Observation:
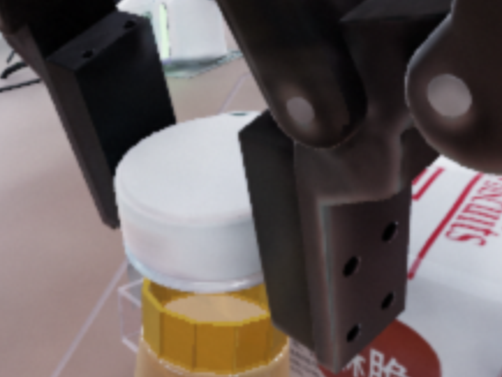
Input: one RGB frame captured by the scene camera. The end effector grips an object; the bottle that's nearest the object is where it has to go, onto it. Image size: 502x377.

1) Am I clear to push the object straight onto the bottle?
No. Swing the object's tail end 6 degrees right and 10 degrees farther from the camera, pivoting on its lower end. Then slide it straight on.
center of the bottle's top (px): (216, 283)
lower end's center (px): (216, 232)
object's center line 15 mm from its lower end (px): (211, 170)
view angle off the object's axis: 53 degrees
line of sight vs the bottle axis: 59 degrees
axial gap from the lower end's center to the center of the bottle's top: 12.3 mm
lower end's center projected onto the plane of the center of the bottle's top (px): (213, 282)
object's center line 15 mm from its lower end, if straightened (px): (220, 163)
